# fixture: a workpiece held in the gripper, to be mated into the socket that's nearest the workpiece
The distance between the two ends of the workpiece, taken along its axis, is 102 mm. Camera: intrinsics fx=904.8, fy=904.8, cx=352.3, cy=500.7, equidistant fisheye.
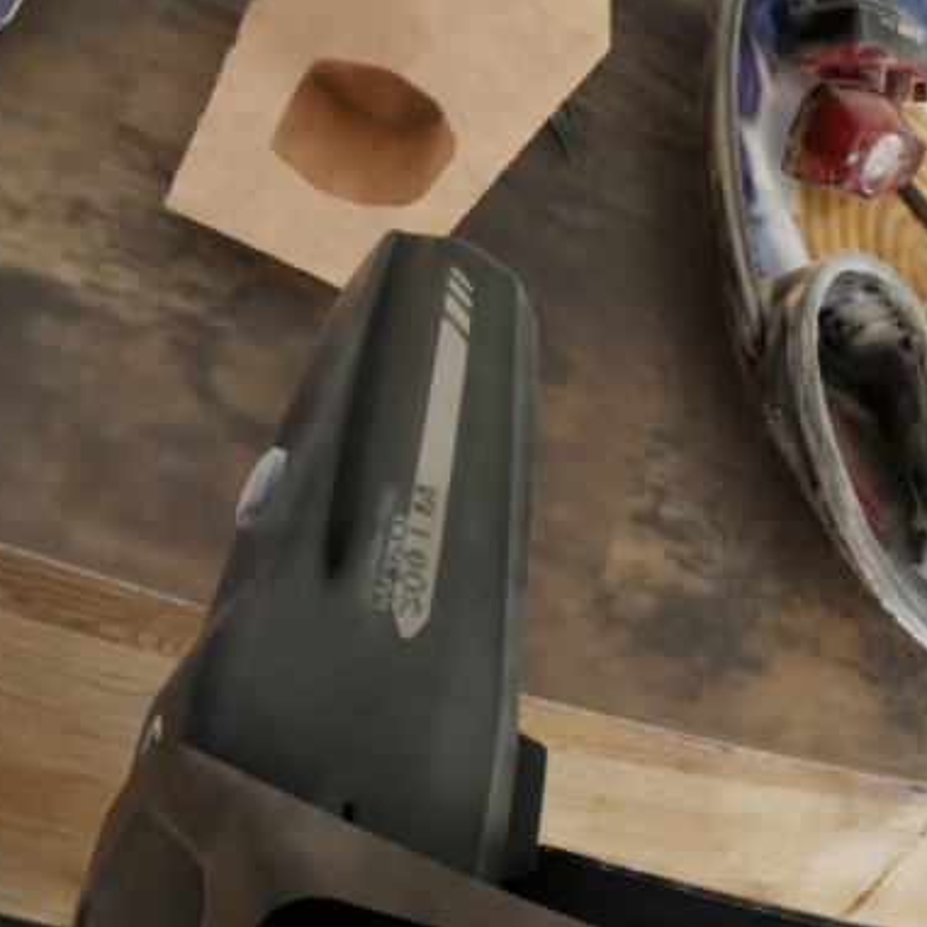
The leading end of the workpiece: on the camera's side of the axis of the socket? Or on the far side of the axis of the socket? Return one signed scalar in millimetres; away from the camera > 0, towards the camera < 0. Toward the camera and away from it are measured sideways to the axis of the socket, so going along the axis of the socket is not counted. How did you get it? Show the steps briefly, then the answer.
Leading end at (428, 304), socket at (359, 137)
Gap along the axis ≈ 38.0 mm
Pushed straight in, it lands at (464, 143)
Its miss has a component of 22.7 px towards the camera
Scale that way ≈ 4.54 px/mm
Offset = 22.7 / 4.54 = 5.0 mm
Answer: -5.0

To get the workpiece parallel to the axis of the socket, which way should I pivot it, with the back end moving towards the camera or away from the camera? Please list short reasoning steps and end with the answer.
If it were straight, the workpiece would be seen about 48° from end-on
It's seen about 42° from end-on
Its back end leans 48 - 42 = 6° towards the camera, so its leading end points away from the camera
Answer: Away
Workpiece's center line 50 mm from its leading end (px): (363, 618)
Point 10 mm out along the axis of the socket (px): (347, 172)
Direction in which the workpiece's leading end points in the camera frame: [0.19, -0.80, 0.57]
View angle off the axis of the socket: 39 deg
